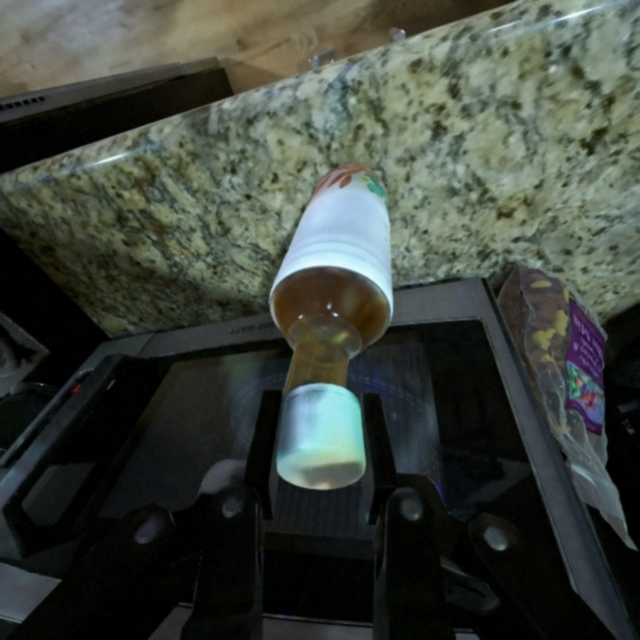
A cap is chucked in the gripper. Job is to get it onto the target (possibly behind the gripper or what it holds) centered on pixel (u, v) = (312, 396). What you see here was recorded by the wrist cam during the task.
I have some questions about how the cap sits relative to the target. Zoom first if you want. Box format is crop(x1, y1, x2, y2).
crop(240, 340, 400, 500)
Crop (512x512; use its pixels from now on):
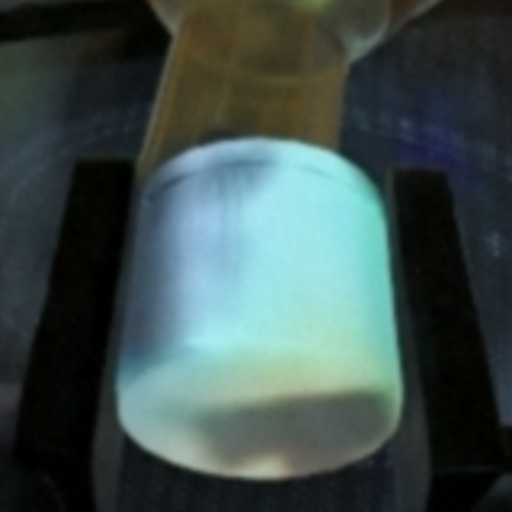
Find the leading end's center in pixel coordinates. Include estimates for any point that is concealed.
(260, 218)
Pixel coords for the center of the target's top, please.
(233, 182)
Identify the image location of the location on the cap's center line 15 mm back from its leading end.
(258, 335)
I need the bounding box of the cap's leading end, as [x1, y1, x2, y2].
[136, 137, 384, 287]
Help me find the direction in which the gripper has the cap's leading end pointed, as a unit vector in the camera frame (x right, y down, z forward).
[0.02, -0.64, 0.77]
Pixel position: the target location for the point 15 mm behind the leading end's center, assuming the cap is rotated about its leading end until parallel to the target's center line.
(241, 338)
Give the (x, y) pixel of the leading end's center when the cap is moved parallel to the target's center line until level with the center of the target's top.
(265, 183)
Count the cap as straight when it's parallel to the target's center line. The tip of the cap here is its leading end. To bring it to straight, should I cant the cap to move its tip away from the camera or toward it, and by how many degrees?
Tip toward the camera, 5°
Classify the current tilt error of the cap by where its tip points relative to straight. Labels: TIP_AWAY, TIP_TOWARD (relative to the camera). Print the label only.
TIP_AWAY
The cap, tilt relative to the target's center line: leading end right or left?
Left
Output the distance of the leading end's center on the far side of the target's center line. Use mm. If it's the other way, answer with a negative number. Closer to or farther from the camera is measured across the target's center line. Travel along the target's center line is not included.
-1.0
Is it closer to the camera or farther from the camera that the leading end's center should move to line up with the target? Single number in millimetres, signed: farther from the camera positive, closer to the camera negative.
+1.0
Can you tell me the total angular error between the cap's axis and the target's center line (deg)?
8
